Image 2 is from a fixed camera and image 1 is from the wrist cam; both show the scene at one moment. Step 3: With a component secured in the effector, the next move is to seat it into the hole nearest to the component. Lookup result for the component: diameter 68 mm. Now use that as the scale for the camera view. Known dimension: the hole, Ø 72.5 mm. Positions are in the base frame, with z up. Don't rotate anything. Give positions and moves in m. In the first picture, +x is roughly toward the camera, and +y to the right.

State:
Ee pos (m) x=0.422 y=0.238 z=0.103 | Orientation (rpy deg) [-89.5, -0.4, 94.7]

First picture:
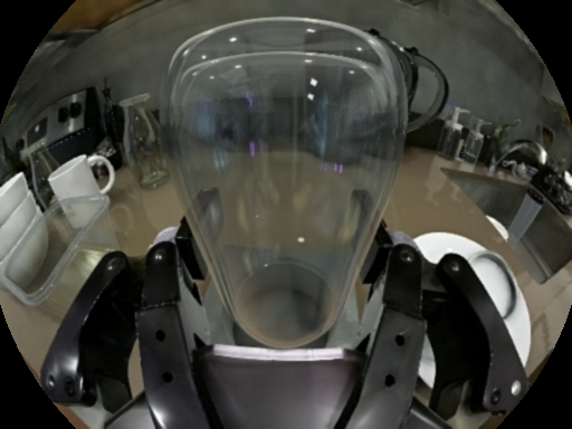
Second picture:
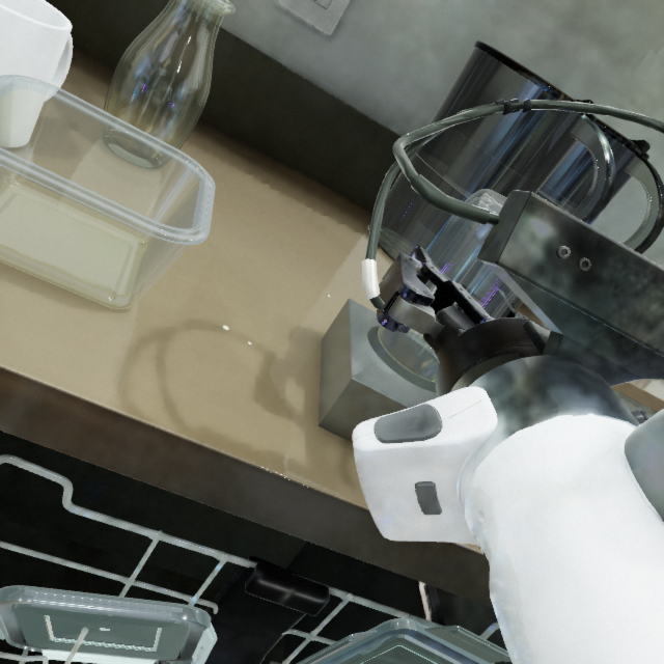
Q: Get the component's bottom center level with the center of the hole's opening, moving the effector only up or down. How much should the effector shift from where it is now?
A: x=0.000 y=0.000 z=-0.002

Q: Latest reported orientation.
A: [-89.5, -0.4, 94.7]

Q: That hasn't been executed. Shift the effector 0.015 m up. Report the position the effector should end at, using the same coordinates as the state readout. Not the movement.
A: x=0.422 y=0.238 z=0.118
